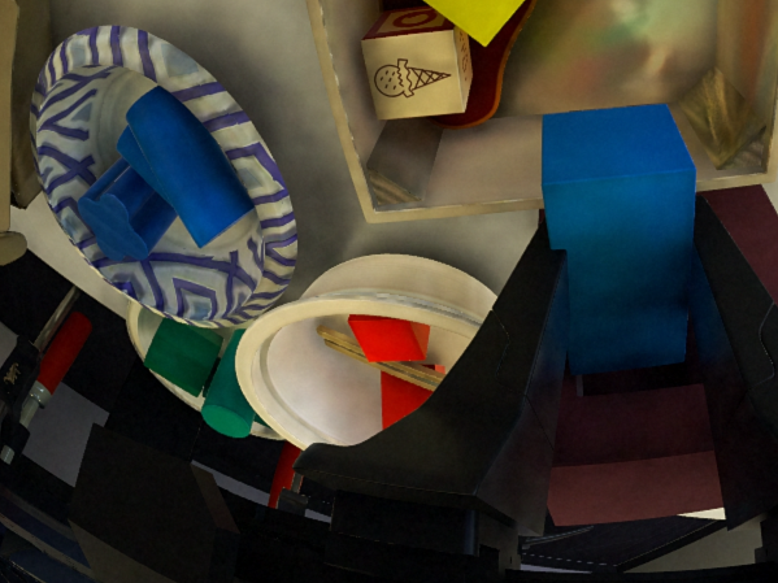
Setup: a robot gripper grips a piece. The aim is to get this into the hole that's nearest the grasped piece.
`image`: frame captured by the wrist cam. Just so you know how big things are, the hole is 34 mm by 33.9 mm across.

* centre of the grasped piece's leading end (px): (621, 328)
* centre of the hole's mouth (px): (636, 340)
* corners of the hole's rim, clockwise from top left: (572, 301), (686, 290), (711, 382), (577, 396)
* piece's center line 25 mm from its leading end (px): (617, 261)
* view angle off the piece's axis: 41°
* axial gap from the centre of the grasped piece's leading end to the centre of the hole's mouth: 3 mm
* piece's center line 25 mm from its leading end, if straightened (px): (617, 261)
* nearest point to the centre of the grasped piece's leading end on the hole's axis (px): (636, 333)
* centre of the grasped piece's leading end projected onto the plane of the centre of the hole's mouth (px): (621, 334)
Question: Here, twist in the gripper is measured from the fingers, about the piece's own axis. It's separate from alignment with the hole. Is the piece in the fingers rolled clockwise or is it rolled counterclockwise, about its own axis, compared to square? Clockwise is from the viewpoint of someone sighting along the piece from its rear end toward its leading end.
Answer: counterclockwise
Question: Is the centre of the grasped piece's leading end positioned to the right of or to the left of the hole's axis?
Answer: left
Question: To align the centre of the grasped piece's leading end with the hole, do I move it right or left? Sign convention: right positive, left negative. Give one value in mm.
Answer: +4
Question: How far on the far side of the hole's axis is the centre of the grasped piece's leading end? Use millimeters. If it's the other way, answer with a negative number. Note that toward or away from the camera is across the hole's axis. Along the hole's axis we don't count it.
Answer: +2
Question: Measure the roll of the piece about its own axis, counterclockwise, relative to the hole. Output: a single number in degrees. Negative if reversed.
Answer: +1
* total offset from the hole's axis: 5 mm
